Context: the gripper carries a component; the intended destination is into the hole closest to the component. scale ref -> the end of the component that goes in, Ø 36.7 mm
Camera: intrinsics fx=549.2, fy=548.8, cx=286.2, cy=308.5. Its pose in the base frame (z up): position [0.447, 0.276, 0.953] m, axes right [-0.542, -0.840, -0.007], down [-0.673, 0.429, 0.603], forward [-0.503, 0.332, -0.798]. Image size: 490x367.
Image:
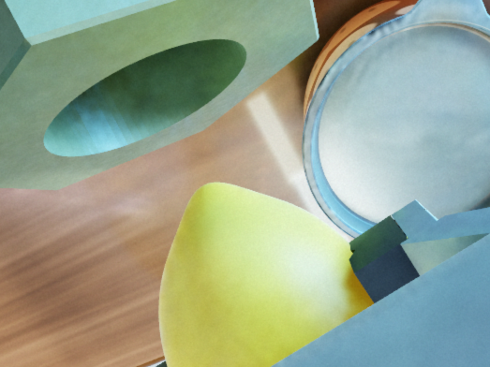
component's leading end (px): (204, 185)
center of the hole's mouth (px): (149, 103)
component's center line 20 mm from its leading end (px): (254, 286)
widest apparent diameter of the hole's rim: 223 px
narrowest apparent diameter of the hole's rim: 73 px
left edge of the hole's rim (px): (50, 152)
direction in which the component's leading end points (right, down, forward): [-0.44, -0.89, -0.08]
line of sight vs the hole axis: 73°
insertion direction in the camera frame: [-0.45, -0.88, -0.12]
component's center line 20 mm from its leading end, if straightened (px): (255, 285)
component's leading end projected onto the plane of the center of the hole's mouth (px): (159, 98)
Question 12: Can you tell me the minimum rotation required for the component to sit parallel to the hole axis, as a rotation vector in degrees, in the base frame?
[0, -2, 0]
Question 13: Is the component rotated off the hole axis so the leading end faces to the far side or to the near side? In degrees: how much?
2° to the far side
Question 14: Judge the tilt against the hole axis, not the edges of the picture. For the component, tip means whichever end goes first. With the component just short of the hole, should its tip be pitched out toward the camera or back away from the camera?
Out toward the camera
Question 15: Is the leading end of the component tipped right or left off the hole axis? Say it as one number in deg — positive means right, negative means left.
1
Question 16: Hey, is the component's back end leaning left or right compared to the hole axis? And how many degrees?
1° left
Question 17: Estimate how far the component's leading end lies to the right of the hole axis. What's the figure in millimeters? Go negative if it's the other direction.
2.0
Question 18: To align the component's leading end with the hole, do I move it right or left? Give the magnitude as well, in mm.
2.0 mm left
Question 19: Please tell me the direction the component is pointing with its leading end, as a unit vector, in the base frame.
[0.88, -0.04, -0.47]
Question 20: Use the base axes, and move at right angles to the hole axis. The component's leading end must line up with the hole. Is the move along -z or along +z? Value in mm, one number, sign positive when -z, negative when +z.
-0.6
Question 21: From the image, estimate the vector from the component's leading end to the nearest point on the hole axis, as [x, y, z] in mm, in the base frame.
[0.4, 1.9, 0.6]
